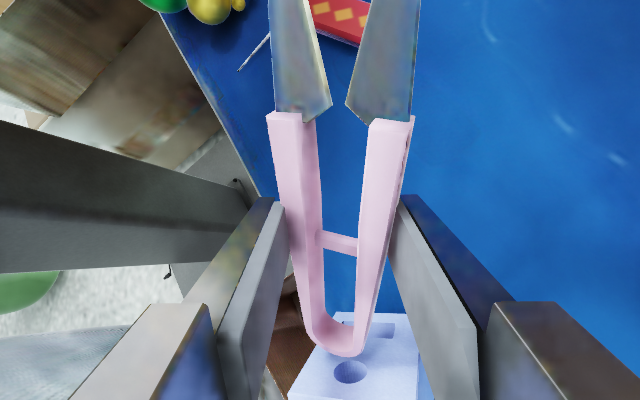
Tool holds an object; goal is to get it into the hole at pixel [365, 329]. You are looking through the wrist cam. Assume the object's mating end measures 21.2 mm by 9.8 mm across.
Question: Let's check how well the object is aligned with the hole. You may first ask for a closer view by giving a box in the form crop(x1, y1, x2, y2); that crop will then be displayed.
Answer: crop(80, 70, 410, 400)
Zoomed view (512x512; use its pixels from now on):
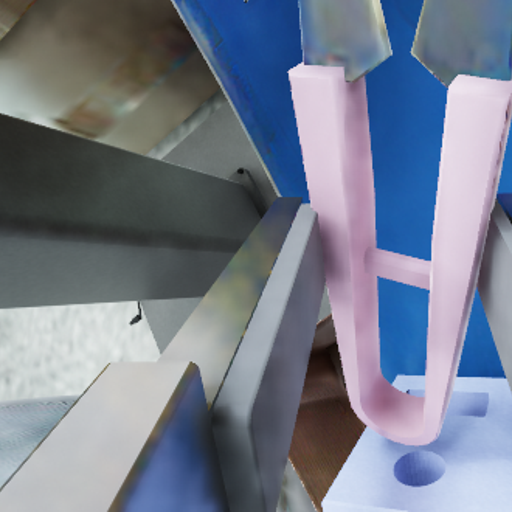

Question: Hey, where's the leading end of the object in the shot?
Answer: (400, 421)

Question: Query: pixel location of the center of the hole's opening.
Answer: (443, 402)

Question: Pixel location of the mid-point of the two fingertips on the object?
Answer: (399, 241)

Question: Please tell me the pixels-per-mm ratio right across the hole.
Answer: 4.0

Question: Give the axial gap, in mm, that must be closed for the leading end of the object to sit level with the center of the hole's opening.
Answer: 7.0 mm

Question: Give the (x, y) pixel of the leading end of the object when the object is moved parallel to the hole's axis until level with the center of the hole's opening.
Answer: (405, 451)

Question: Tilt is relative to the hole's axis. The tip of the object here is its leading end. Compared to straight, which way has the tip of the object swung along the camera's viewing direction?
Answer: Away from the camera

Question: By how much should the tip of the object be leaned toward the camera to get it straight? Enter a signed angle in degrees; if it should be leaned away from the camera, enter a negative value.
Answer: 27.8°

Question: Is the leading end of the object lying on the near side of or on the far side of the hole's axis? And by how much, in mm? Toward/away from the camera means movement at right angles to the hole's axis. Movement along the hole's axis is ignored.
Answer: near side, 17.7 mm

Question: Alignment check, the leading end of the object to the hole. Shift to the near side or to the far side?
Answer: far side

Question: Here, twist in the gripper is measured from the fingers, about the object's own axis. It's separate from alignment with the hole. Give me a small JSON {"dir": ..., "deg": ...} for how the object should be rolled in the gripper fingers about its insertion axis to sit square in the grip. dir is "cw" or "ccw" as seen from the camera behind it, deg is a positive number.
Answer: {"dir": "ccw", "deg": 22.0}

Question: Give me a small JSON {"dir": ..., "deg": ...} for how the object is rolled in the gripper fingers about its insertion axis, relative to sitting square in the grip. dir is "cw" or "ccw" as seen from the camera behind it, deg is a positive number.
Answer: {"dir": "cw", "deg": 22.0}

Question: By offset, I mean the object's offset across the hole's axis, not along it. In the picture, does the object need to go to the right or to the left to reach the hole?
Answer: It needs to go to the right.

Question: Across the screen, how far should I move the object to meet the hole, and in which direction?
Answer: 10.6 mm to the right

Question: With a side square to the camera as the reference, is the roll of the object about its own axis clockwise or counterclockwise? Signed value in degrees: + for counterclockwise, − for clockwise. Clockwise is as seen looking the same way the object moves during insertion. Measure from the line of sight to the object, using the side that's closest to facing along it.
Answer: -20.1

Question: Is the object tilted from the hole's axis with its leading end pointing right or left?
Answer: left

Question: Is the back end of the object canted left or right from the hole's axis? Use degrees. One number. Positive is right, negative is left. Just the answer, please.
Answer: 6.5

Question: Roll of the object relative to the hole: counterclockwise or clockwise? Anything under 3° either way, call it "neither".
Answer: clockwise

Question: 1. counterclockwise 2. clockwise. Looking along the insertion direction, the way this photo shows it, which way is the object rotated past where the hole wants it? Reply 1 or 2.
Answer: 2
